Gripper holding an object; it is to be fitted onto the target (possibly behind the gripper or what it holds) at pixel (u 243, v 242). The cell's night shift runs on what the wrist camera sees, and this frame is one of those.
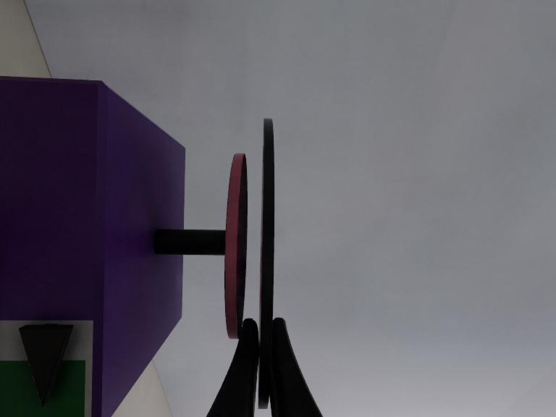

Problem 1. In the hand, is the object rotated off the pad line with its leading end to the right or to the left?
left

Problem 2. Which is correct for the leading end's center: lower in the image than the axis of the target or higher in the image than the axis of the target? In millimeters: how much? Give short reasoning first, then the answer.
Leading end at (260, 253), target at (243, 242)
Gap along the axis ≈ 8.6 mm
Pushed straight on, it lands at (245, 253)
Its miss has a component of 10.0 px toward the bottom of the picture
Scale that way ≈ 1.92 px/mm
Offset = 10.0 / 1.92 = 5.2 mm
Answer: lower, 5.2 mm

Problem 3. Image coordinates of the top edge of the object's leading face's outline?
(263, 129)

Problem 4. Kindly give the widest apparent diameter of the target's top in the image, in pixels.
184 px

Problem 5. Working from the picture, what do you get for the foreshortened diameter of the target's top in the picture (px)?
10 px

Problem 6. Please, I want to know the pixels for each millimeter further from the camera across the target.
0.1

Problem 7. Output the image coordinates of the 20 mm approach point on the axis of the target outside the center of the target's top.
(285, 243)

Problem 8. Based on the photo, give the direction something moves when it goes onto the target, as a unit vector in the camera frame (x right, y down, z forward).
[-1.00, -0.02, -0.06]

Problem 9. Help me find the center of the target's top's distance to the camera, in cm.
14.5 cm

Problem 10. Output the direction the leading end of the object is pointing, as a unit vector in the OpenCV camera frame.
[-1.00, -0.02, -0.06]

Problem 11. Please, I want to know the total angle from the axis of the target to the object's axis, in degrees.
0 degrees
